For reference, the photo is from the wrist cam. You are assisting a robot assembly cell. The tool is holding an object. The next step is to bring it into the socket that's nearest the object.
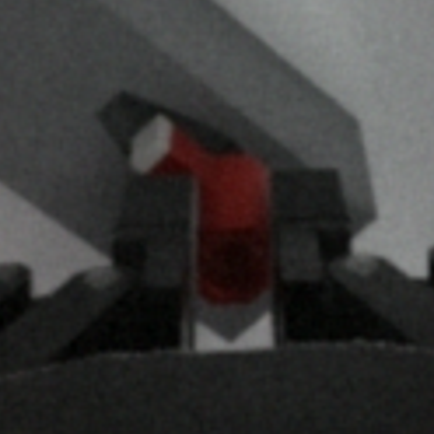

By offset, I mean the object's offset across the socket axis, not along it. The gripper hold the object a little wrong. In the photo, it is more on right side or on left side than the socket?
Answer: Right side
